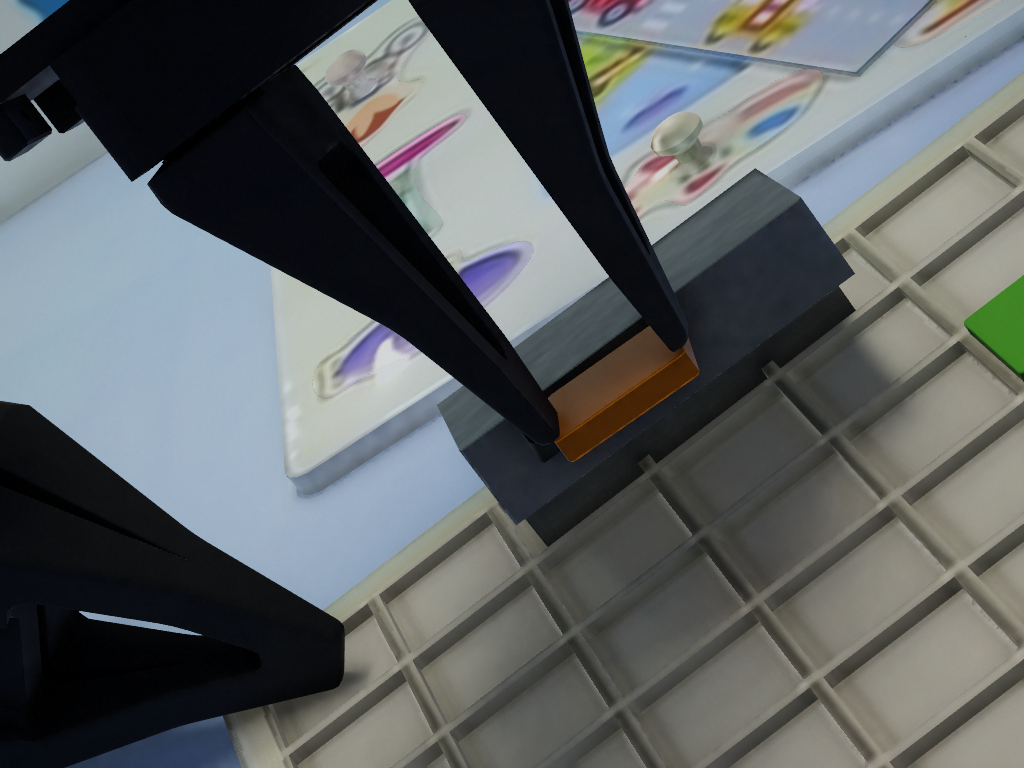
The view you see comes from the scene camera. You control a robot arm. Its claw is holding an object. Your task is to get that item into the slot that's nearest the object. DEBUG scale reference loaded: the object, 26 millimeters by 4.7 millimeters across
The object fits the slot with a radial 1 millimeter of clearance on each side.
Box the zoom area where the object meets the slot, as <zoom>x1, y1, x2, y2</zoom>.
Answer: <zoom>400, 190, 740, 530</zoom>
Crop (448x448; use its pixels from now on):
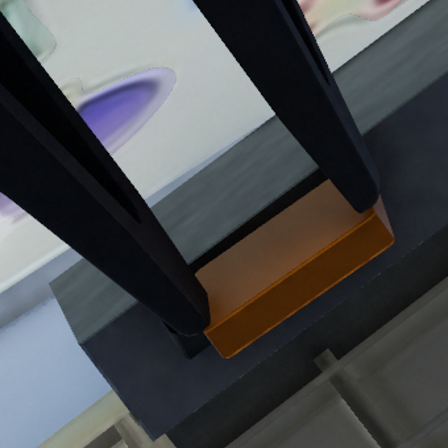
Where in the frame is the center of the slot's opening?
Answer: (259, 277)
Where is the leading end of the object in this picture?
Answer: (285, 229)
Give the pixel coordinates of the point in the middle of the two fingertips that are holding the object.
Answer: (286, 261)
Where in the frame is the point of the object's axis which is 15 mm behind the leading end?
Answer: (293, 262)
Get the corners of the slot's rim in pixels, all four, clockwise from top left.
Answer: (158, 321), (330, 193), (360, 233), (188, 361)
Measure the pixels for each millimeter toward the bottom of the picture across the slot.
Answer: 7.5
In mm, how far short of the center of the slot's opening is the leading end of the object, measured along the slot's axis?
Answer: Unclear when looking along the axis: probably 0 to 31 mm. A side view would settle it.
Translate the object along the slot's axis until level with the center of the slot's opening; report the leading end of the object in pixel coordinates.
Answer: (279, 222)
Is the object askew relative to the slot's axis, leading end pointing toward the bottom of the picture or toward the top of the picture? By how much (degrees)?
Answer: 5° up
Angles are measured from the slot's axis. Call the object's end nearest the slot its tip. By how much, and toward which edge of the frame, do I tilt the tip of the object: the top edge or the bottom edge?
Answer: 5° toward the bottom edge
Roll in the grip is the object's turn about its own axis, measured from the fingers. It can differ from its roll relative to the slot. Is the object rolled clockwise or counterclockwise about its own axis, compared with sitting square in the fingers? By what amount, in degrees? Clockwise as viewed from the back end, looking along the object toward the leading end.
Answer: 1° clockwise
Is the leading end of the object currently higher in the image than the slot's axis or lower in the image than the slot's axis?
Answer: Higher
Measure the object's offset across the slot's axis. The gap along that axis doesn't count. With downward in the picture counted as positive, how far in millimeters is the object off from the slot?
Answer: -7.2 mm
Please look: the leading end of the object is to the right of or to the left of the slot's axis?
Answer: Right
